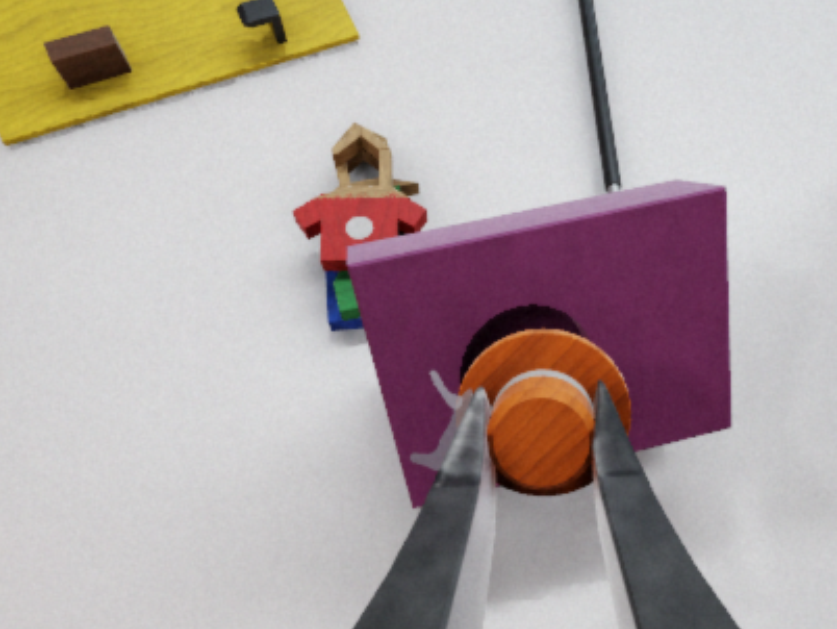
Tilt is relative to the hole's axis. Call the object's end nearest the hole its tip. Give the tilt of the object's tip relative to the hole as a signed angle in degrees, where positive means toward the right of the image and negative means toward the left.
+16°
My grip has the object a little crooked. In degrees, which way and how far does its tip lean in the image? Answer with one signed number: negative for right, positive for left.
-16°
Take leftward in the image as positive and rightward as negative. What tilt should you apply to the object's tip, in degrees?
16°
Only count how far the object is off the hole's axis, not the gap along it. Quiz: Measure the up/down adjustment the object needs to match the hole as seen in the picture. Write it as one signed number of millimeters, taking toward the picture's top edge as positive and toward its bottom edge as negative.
-4.6 mm
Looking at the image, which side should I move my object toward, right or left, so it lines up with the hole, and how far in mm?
Right, 6.4 mm
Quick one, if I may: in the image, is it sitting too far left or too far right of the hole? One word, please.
left
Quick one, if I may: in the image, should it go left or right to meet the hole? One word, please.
right
